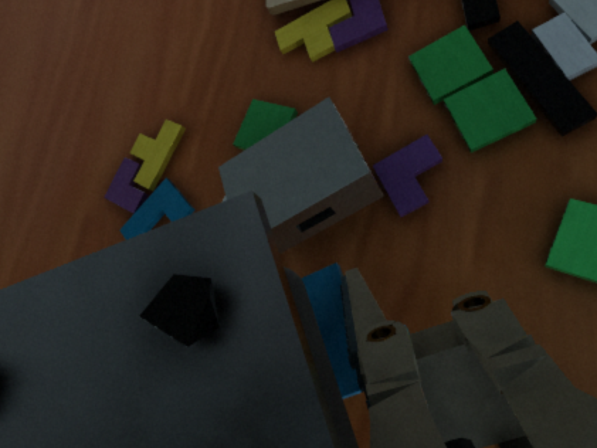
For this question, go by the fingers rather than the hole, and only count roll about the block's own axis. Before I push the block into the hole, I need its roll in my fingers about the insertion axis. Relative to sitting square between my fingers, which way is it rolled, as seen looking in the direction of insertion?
Counterclockwise
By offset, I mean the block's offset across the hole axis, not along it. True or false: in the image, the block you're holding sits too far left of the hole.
True
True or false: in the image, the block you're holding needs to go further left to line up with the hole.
False
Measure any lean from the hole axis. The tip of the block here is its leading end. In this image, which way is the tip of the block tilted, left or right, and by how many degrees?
Right, 4 degrees
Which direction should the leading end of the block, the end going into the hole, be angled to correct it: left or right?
left
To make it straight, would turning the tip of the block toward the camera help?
No
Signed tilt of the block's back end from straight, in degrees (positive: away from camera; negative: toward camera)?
+3°
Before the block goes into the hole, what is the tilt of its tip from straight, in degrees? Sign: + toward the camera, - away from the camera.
+3°
